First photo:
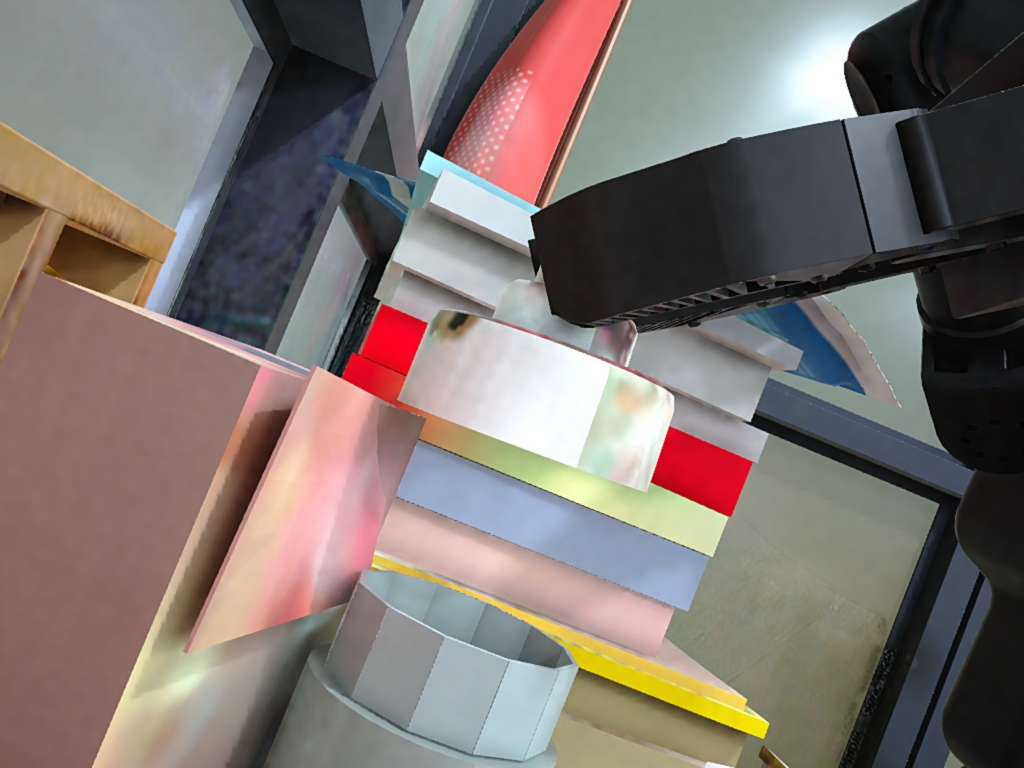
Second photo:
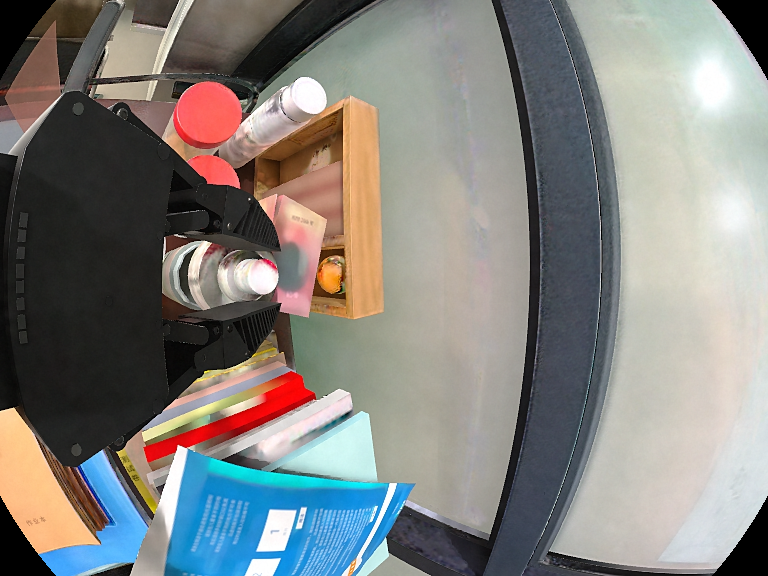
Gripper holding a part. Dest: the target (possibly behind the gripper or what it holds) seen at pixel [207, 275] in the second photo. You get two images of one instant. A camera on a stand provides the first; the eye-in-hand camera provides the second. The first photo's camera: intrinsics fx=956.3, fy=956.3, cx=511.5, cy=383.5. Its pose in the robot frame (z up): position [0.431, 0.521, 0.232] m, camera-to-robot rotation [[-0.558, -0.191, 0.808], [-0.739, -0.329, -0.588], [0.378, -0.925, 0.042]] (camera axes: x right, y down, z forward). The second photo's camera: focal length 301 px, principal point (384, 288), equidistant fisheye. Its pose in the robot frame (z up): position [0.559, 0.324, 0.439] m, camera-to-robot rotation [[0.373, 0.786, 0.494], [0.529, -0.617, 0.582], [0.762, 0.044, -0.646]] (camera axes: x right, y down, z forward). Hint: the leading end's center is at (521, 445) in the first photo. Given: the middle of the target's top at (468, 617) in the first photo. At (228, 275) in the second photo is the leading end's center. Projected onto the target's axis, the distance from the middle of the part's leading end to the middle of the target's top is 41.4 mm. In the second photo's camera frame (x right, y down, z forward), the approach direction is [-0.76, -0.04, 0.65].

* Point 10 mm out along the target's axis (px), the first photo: (484, 576)
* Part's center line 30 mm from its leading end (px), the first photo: (566, 325)
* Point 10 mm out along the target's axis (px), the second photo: (211, 275)
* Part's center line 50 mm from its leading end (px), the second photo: (259, 276)
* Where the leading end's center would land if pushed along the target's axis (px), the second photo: (211, 275)
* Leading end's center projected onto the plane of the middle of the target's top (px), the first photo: (454, 611)
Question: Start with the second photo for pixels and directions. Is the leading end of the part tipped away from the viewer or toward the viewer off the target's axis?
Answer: Toward
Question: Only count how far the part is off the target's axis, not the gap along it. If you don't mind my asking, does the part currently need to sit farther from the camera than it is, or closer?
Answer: closer
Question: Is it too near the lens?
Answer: No
